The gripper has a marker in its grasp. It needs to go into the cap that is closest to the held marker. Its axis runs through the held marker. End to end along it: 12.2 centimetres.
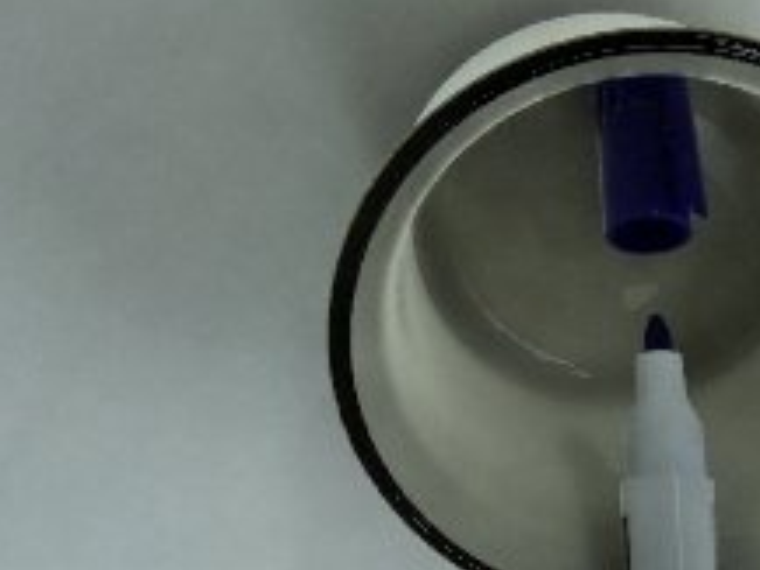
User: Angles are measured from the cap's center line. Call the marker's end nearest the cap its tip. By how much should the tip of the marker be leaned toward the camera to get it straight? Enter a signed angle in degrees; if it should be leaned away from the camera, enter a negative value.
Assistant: -7°
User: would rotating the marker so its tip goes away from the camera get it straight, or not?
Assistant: yes
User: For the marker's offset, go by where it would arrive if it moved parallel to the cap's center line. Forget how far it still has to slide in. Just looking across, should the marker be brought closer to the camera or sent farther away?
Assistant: farther away
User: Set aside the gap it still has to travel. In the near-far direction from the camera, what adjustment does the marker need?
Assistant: Move it farther from the camera.
